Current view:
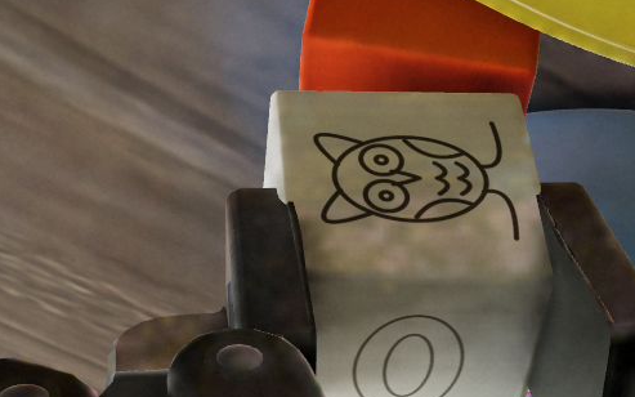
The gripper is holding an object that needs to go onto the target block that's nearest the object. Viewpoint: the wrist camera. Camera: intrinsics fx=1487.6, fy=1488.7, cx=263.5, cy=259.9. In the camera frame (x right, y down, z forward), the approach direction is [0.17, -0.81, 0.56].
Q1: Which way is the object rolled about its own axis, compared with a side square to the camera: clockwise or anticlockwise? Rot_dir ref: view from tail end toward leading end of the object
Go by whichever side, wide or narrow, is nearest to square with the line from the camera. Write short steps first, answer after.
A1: Across its leading end, its midline runs from (263, 176) to (498, 178)
Square to the camera, that would run from (264, 194) to (500, 160)
So it's rolled about 12° clockwise
Final answer: clockwise

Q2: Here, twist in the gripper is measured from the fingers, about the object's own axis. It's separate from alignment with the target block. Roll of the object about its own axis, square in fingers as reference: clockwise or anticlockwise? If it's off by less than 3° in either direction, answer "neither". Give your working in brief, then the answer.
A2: Across its leading end, its midline runs from (263, 176) to (498, 178)
Square in the fingers, that would run from (263, 177) to (498, 177)
So it's rolled about 1° clockwise
Final answer: neither

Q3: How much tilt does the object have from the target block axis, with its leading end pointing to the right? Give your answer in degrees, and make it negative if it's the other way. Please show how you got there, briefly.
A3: Leading end at (381, 177)
20 mm back along its center line: (398, 299)
If it were straight, that would be at (359, 310)
The difference has a component of 36.6 px to the right
At about 8.58 px/mm, that's 36.6 / 8.58 = 4.3 mm
Its tail end leans asin(4.3 / 20) = 12° that way, so its leading end points to the left
Final answer: -12

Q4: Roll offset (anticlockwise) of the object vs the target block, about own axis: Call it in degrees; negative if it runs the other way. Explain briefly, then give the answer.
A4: Across its leading end, its midline runs from (263, 176) to (498, 178)
Matched to the target block, that would run from (263, 178) to (499, 176)
So it's rolled about 1° clockwise
Final answer: -1

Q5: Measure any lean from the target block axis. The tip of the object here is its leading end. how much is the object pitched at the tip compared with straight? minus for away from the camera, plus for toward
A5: -8°

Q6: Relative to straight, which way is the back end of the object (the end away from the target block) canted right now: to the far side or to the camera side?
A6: Camera side
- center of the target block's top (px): (406, 131)
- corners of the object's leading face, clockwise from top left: (270, 86), (520, 89), (478, 257), (256, 256)
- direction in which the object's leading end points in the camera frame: [-0.05, -0.75, 0.66]

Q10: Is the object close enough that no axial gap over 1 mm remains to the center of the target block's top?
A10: no
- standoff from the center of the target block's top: 8.0 mm
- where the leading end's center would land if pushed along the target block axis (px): (389, 128)
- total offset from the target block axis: 2.2 mm
